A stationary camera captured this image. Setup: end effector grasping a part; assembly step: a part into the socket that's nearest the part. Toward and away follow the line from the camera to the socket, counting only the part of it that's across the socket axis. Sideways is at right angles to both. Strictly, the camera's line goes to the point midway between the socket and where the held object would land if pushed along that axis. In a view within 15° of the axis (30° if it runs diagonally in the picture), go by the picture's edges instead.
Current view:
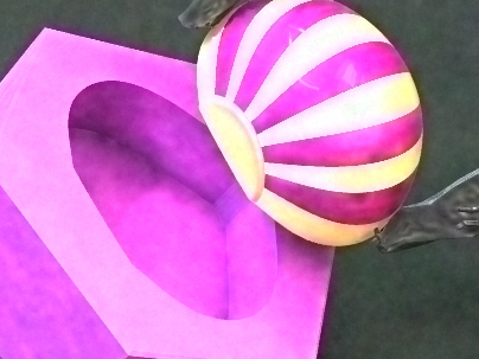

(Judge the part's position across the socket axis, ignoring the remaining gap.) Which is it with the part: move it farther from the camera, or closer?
Move it closer to the camera, 18.4 mm.
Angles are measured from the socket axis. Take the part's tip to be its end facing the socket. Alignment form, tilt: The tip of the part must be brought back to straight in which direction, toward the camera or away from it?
The tip must be brought back 17° toward the camera.
